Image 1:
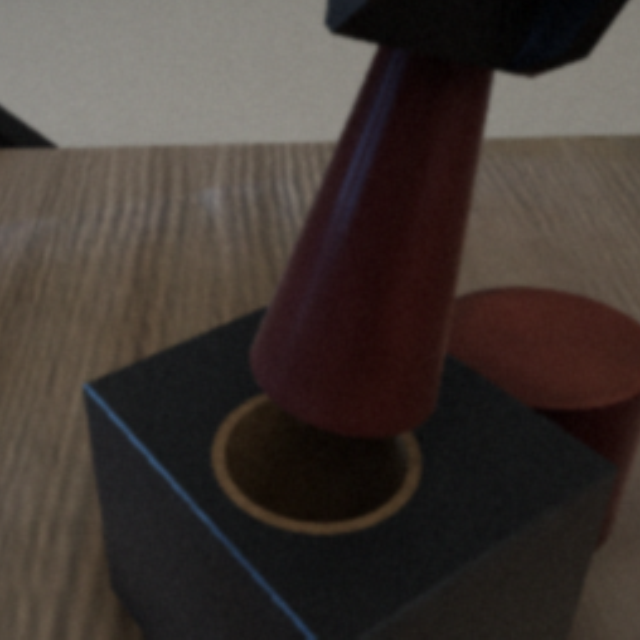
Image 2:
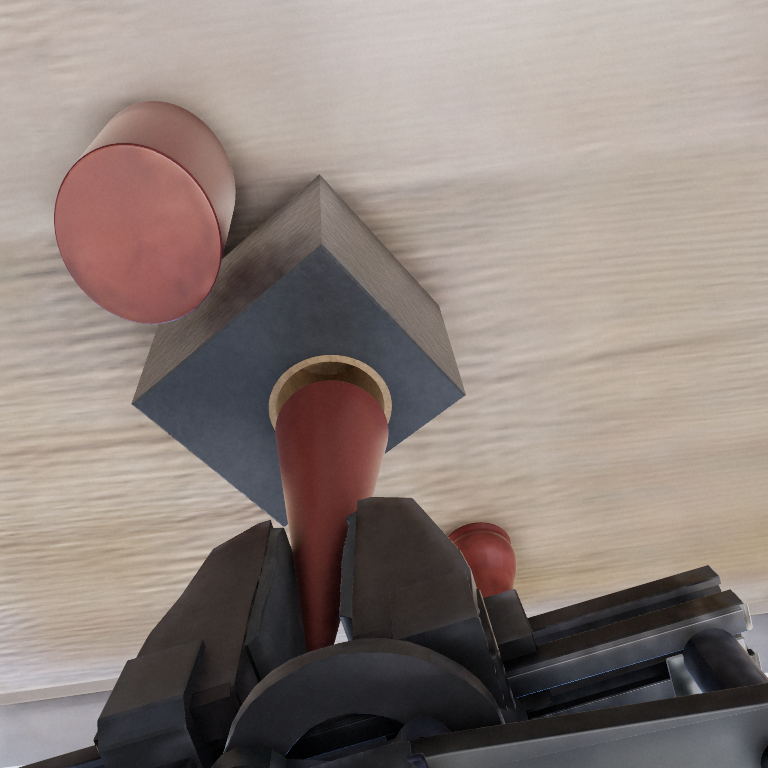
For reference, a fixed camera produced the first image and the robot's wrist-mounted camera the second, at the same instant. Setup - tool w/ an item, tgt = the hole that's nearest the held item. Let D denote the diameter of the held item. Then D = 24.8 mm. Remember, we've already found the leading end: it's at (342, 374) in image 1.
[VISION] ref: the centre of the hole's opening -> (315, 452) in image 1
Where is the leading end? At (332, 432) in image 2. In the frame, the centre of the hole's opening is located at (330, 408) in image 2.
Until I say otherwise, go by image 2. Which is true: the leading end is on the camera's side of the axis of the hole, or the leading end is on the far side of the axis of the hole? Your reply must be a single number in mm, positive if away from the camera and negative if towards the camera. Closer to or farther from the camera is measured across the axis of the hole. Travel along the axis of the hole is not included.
-3

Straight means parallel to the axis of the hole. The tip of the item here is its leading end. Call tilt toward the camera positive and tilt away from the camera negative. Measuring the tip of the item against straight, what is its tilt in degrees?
-11°

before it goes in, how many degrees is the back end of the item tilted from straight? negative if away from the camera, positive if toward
+11°

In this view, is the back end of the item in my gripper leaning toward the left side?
Yes

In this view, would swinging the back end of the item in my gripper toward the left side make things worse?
Yes
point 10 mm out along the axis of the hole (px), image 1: (318, 398)
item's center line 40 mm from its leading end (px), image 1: (427, 87)
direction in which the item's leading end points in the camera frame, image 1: [-0.16, 0.83, 0.53]
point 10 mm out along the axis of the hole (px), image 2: (331, 432)
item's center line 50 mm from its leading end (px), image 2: (324, 555)
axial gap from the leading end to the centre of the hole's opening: 14 mm
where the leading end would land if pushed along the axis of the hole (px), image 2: (330, 397)
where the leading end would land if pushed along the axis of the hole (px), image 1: (337, 454)
